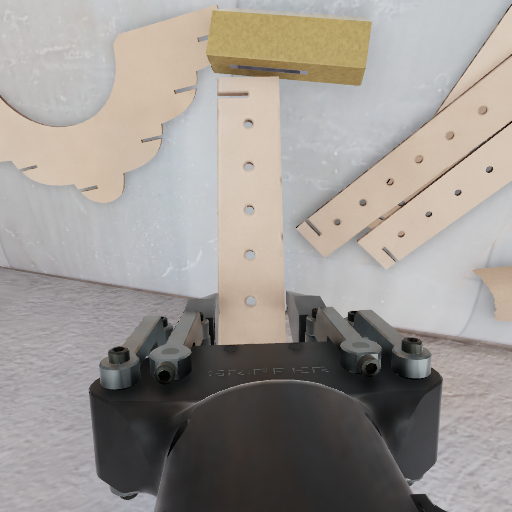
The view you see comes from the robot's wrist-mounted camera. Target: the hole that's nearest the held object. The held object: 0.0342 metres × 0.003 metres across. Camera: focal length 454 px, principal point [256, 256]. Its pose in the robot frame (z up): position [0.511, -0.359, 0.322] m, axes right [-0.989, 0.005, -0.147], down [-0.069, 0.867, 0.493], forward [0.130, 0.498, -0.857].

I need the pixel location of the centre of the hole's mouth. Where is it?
[268, 69]
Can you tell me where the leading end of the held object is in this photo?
[247, 78]
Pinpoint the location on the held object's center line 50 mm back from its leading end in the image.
[249, 164]
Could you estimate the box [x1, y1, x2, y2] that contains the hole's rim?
[236, 65, 300, 73]
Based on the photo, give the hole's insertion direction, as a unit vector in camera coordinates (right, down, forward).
[0.14, -0.99, 0.06]
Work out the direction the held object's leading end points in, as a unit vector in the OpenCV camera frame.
[-0.02, -0.99, 0.15]
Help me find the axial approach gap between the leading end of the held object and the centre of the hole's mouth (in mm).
5 mm
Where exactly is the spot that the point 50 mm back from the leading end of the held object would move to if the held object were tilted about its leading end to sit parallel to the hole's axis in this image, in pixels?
[234, 166]
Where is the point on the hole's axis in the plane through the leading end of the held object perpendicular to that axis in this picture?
[267, 77]
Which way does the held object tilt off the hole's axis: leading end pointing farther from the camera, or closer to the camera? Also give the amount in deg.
Farther, 6°
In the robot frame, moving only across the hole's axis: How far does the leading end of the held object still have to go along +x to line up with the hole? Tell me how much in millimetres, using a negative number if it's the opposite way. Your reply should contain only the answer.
-11
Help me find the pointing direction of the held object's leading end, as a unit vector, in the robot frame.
[0.10, -0.78, -0.61]
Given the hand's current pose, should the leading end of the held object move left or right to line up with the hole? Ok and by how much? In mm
Right, 10 mm
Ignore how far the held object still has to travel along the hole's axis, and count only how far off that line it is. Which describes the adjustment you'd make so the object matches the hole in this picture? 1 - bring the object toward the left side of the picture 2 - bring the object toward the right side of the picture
2
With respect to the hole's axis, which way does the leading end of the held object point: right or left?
Left
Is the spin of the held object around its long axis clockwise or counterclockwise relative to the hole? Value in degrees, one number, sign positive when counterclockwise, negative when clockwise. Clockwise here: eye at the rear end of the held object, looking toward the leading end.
-6
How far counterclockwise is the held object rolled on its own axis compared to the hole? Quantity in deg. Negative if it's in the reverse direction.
-6
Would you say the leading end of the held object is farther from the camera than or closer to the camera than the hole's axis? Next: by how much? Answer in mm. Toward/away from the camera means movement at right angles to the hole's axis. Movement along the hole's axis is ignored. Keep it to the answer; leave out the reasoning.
Farther, 5 mm
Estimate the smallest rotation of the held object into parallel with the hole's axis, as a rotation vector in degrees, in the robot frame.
[-4, 6, -8]
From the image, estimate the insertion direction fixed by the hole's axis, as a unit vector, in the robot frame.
[-0.06, -0.82, -0.56]
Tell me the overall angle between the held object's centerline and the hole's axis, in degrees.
10°
